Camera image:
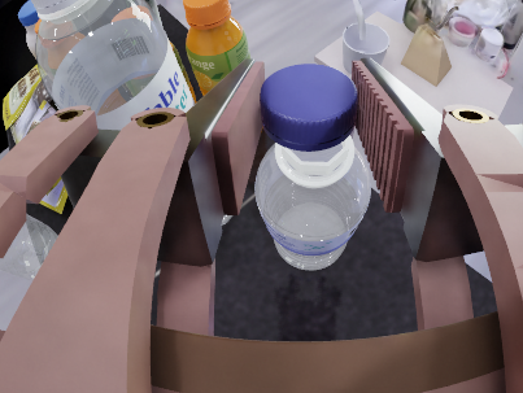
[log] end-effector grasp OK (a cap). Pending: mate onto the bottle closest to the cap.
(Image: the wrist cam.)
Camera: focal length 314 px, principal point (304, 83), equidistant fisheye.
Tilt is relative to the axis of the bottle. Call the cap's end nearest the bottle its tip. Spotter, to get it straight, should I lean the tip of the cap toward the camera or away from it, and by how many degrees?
Away from the camera, 14°

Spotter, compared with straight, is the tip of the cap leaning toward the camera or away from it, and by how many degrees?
Toward the camera, 14°

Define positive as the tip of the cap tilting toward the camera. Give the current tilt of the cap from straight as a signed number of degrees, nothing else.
14

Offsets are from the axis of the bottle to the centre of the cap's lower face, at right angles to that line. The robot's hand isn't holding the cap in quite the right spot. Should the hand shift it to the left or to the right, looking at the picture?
It should shift it to the right.

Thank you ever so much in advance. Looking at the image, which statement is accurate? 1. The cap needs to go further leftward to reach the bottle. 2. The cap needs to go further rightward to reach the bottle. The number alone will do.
2

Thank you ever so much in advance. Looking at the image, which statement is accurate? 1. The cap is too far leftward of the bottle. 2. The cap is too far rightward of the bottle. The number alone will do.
1
